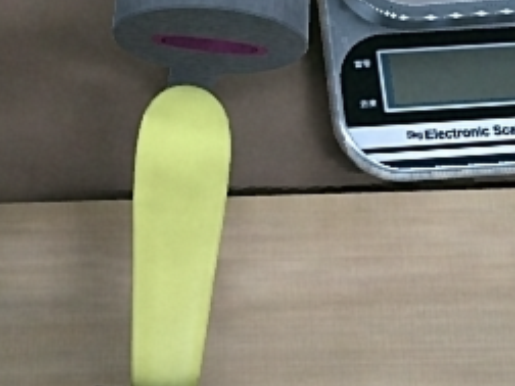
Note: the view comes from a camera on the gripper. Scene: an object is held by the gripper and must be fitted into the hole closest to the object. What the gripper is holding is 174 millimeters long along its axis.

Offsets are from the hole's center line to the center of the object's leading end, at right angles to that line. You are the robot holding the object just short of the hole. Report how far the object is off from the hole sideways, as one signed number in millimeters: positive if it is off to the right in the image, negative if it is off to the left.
-4.4 mm
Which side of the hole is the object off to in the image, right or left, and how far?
Left, 4.4 mm
